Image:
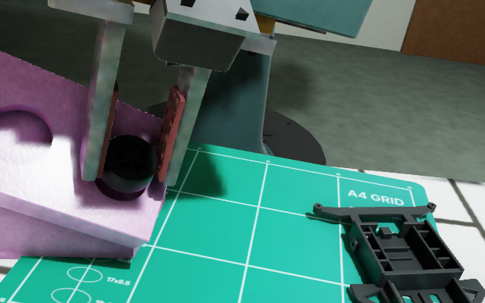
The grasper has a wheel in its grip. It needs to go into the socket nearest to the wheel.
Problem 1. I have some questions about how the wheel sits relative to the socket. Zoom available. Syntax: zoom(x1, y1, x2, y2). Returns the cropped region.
zoom(80, 100, 180, 200)
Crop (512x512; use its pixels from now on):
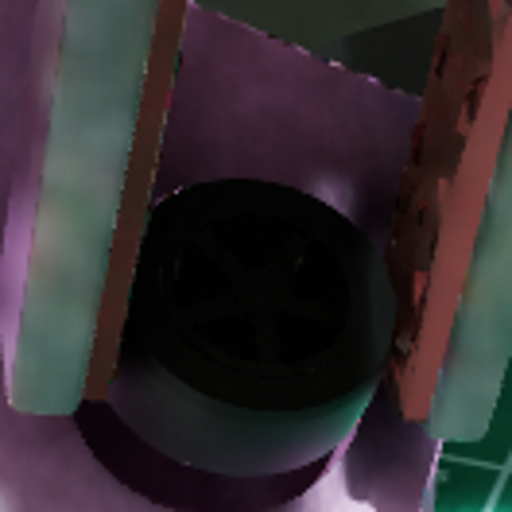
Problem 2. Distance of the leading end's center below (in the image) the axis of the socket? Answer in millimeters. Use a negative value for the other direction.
-0.1
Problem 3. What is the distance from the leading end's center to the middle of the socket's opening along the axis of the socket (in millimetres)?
3.7
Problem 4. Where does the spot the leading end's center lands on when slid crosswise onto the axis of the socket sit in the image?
[228, 359]
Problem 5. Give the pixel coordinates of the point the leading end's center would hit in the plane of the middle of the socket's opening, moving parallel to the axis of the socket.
[222, 368]
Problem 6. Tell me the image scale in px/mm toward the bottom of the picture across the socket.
10.9
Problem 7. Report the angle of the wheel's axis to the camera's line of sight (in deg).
33.4
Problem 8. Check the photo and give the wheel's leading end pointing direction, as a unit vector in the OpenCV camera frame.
[-0.42, 0.54, 0.73]
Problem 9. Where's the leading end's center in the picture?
[231, 358]
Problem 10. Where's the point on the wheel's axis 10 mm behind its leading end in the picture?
[258, 298]
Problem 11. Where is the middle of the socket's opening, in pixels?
[219, 369]
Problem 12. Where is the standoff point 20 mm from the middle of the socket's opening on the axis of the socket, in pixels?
[271, 310]
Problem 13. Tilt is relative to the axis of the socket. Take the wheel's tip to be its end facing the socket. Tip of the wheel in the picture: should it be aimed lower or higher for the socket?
higher
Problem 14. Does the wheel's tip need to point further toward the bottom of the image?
No
